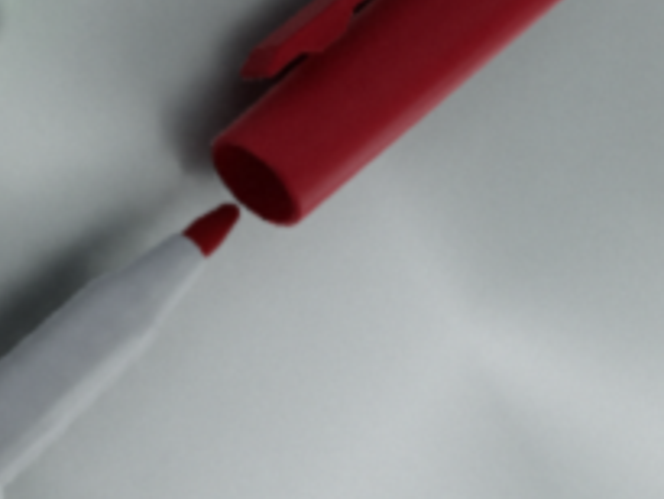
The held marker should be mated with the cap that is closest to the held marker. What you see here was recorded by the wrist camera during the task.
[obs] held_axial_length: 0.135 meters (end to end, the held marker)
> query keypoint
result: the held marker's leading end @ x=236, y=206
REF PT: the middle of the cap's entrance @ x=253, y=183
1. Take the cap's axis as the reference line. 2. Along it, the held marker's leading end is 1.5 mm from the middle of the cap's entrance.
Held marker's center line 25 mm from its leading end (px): x=49, y=378
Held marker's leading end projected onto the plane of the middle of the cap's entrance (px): x=247, y=196
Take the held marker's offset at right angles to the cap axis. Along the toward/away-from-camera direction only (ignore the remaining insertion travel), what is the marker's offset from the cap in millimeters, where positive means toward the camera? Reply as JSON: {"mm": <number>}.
{"mm": -2.8}
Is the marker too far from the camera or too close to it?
Too far from the camera, by 2.8 mm.
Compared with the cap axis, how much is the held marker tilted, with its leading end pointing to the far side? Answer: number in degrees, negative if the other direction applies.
+2
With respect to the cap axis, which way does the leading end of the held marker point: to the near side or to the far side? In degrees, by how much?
Far side, 2°
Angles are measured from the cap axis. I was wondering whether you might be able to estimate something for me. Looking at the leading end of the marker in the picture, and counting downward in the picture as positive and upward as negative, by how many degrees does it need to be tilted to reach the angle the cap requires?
+2°
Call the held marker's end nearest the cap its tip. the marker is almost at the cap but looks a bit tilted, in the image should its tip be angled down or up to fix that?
its tip should be angled down.
